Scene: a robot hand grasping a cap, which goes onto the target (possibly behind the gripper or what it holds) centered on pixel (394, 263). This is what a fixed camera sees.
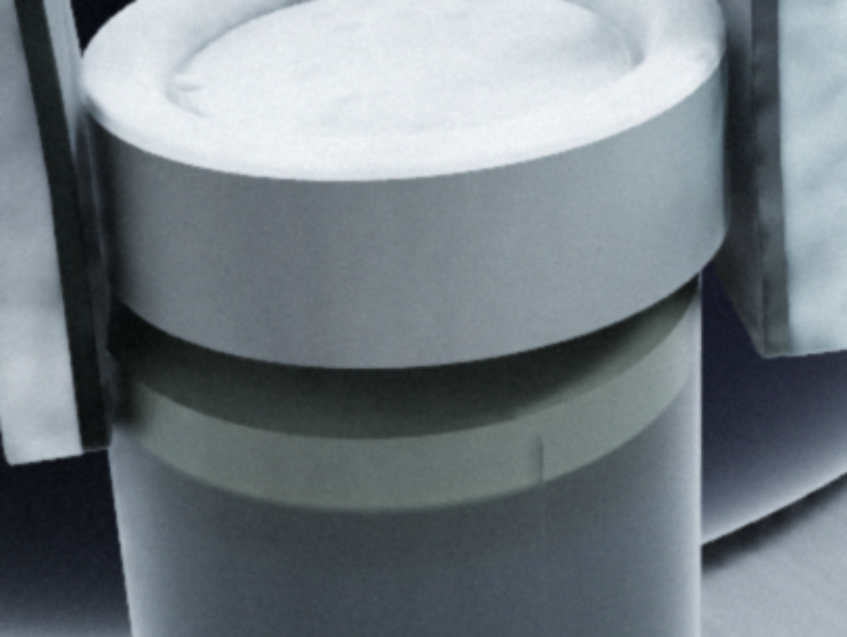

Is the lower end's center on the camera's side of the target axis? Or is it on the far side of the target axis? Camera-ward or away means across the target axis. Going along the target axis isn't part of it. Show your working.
Lower end at (416,220), target at (394,263)
Gap along the axis ≈ 4.5 mm
Pushed straight on, it lands at (420,279)
Its miss has a component of 17.5 px towards the camera
Scale that way ≈ 7.85 px/mm
Offset = 17.5 / 7.85 = 2.2 mm
Final answer: camera's side
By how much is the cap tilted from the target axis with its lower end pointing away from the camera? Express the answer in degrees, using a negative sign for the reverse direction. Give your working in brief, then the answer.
If it were straight, the cap would be seen about 60° from end-on
It's seen about 65° from end-on
Its tail end leans 65 - 60 = 5° away from the camera, so its lower end points towards the camera
Final answer: -5
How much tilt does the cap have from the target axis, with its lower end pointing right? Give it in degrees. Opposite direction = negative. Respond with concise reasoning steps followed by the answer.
Lower end at (416,220)
10 mm back along its center line: (403,76)
If it were straight, that would be at (406,82)
The difference has a component of 2.1 px left
At about 15.88 px/mm, that's 2.1 / 15.88 = 0.1 mm
Its tail end leans asin(0.1 / 10) = 1° that way, so its lower end points right
Final answer: +1
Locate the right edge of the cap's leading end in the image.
(727,192)
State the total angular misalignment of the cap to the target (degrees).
5°
